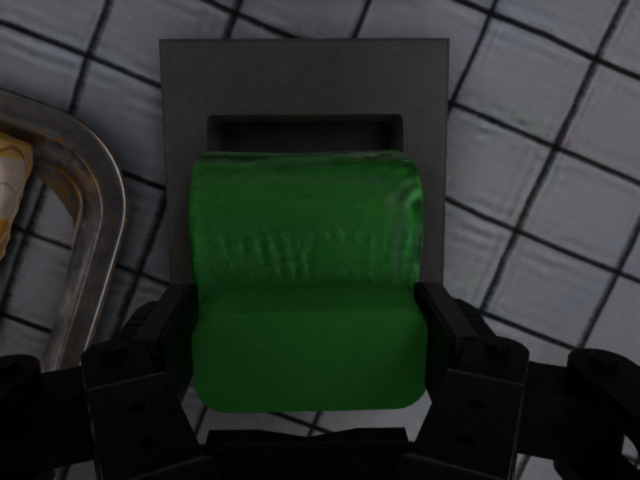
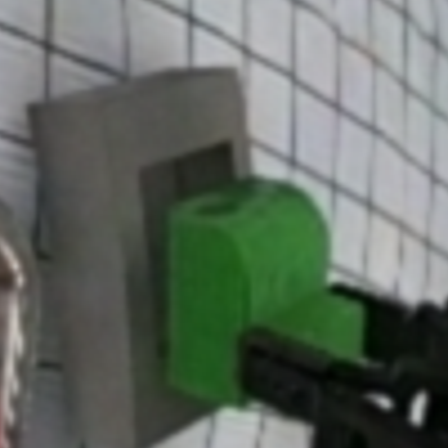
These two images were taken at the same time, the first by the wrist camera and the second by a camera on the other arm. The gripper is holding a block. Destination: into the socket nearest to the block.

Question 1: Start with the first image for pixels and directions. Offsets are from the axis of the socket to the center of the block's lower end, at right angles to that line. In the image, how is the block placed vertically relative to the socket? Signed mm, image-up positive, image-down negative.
-10 mm
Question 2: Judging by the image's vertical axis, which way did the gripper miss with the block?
Down
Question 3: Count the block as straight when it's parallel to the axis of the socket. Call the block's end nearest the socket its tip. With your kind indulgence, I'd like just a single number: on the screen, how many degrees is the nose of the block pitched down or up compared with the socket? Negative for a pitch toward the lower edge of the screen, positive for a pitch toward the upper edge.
+7°
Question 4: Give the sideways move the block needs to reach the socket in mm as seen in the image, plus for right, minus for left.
+1 mm
